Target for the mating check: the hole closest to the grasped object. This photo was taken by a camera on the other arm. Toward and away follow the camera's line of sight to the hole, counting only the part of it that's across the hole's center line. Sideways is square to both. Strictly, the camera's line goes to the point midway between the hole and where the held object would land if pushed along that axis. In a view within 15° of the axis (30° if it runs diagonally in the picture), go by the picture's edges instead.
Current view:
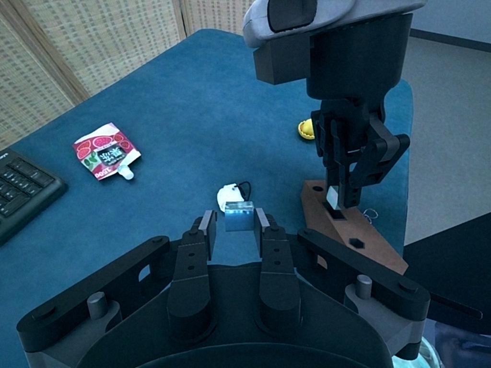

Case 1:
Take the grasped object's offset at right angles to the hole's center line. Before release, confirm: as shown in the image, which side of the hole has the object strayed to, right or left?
Left
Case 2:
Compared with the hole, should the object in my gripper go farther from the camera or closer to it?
It should go closer to the camera.
